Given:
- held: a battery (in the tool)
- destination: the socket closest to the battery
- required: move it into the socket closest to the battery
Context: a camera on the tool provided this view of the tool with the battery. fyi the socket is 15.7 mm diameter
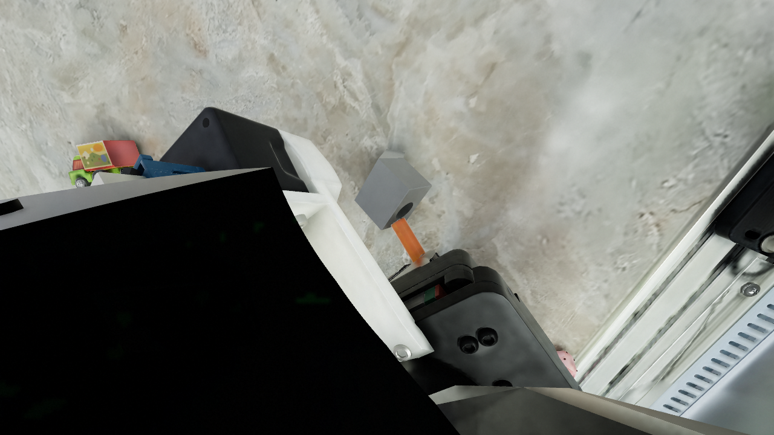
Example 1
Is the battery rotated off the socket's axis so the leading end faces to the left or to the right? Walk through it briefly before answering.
Leading end at x=397, y=220
20 mm back along its center line: x=412, y=247
If it were straight, that would be at x=417, y=242
The difference has a component of 6.5 px to the left
At about 1.55 px/mm, that's 6.5 / 1.55 = 4.2 mm
Its rear end leans asin(4.2 / 20) = 12° that way, so its leading end points to the right
Answer: right
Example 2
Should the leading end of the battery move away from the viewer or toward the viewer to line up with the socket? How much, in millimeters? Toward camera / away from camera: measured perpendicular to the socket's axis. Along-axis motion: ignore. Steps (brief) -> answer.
Leading end at x=397, y=220, socket at x=404, y=210
Gap along the axis ≈ 4.1 mm
Pushed straight in, it lands at x=393, y=216
Its miss has a component of 3.6 px toward the viewer
Scale that way ≈ 0.48 px/mm
Offset = 3.6 / 0.48 = 7.5 mm
Answer: away, 7.5 mm
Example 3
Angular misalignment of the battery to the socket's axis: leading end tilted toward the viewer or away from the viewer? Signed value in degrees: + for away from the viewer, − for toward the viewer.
-14
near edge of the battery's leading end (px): x=396, y=220
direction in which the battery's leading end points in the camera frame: [-0.51, -0.85, 0.10]
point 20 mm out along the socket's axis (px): x=424, y=231
